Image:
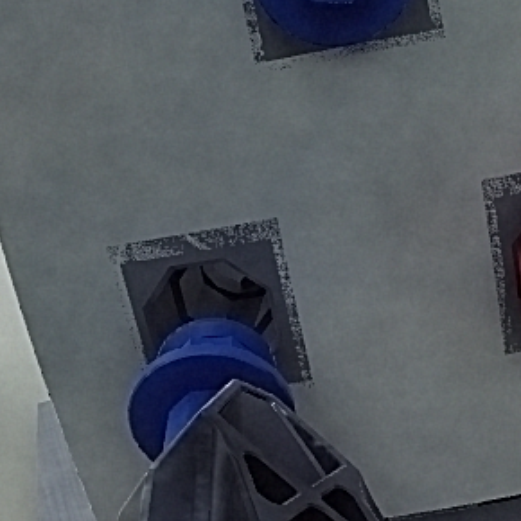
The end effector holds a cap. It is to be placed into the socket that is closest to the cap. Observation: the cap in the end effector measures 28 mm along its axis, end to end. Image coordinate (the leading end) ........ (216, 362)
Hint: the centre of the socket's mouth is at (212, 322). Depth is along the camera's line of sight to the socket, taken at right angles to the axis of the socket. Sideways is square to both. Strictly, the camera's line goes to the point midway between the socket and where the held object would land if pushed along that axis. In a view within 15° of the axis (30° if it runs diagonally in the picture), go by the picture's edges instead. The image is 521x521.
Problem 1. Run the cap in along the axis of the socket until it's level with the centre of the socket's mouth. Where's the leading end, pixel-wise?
(220, 352)
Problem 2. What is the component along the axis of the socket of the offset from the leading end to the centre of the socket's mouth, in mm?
4
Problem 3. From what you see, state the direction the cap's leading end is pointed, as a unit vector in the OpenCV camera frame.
[-0.05, -0.31, 0.95]
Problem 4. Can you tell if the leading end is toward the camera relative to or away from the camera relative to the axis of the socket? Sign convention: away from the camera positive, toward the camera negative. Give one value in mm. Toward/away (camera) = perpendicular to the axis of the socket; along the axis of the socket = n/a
4
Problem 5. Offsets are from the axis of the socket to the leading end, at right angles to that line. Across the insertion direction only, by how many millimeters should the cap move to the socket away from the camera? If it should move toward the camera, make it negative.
-4 mm
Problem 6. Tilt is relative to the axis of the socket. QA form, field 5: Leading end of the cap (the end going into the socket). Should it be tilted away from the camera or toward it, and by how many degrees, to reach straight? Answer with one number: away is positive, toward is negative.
4°
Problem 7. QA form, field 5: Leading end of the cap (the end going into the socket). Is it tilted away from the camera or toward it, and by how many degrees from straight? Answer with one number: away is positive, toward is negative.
-4°
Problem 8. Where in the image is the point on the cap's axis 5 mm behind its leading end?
(215, 380)
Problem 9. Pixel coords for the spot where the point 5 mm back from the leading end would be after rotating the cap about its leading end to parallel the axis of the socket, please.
(211, 377)
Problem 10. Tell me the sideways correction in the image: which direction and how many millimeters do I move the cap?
Left, 3 mm
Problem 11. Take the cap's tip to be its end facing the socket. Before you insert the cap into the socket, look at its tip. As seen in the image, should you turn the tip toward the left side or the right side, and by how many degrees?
The right side, 8 degrees
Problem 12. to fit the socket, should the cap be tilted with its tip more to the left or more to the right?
right
